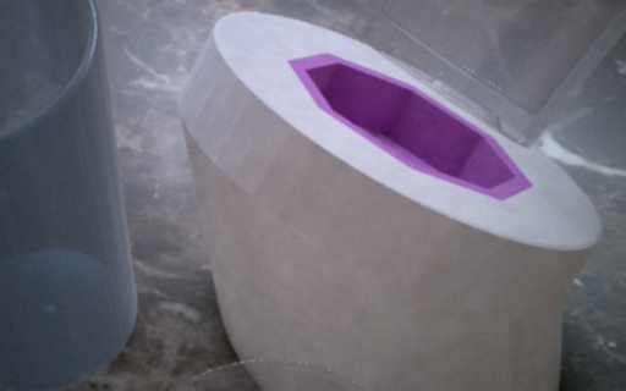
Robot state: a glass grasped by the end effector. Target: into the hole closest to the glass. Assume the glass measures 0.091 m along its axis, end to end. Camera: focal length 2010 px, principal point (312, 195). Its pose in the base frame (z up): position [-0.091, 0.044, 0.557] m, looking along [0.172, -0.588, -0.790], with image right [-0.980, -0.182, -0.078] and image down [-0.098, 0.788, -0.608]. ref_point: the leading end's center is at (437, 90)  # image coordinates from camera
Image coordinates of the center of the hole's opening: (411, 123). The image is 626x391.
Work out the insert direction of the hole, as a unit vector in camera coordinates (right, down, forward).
[-0.46, 0.83, 0.32]
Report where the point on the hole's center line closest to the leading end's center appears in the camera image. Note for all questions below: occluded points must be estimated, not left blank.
(430, 89)
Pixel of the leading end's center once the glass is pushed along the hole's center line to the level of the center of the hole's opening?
(418, 124)
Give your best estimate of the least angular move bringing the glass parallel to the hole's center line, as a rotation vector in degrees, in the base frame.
[-12, 7, -2]
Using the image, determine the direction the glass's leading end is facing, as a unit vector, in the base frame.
[0.48, 0.69, -0.54]
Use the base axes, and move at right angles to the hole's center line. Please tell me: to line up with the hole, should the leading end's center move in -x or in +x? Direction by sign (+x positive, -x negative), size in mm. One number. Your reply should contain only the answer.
1.7
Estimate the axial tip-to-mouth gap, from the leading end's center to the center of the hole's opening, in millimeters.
12.4 mm
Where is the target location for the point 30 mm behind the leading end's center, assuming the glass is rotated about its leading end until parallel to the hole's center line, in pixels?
(485, 4)
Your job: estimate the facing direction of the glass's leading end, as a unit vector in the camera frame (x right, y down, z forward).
[-0.55, 0.83, 0.10]
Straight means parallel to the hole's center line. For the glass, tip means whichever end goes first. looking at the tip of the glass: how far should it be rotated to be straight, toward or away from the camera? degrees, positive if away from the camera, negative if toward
+13°
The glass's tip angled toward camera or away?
toward
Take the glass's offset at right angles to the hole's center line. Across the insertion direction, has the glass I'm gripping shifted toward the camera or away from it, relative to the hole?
It has shifted away from the camera.
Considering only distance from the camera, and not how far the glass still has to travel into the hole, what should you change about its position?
Move it closer to the camera
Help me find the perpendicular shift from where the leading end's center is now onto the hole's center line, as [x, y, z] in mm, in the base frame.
[1.7, 2.2, 2.7]
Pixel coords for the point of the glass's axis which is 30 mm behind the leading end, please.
(493, 7)
